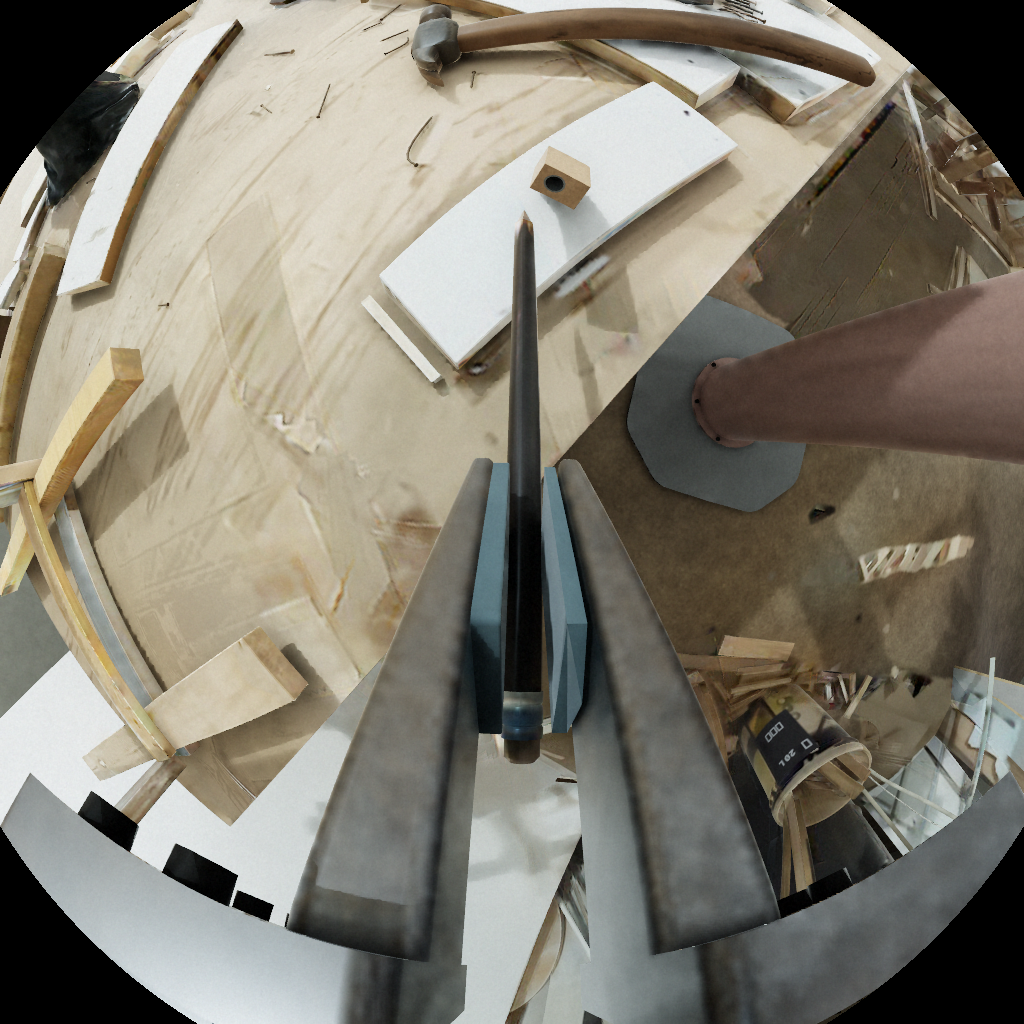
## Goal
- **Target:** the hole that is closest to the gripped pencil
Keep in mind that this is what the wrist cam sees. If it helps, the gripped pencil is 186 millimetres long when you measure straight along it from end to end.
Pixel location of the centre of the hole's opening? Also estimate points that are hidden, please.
[554, 183]
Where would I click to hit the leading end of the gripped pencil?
[524, 210]
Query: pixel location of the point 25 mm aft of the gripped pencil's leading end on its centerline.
[524, 237]
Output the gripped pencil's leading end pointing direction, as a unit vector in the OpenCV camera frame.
[0.02, -0.92, 0.39]
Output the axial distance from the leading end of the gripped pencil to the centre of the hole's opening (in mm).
1.1
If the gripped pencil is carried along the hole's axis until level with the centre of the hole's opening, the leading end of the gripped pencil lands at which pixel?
[524, 209]
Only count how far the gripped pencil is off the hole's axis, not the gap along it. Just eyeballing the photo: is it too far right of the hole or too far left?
It's too far left.
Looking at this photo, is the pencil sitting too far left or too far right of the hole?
It's sitting too far left.
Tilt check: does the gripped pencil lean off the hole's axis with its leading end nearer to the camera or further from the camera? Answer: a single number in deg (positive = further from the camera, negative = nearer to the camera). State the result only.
1
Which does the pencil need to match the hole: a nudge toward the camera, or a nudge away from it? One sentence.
It needs a nudge toward the camera.
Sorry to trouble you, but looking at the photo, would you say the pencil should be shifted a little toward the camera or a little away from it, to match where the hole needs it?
toward
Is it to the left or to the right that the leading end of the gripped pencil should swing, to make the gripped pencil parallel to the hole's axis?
Right
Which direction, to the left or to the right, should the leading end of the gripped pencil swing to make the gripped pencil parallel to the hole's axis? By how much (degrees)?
6 degrees right
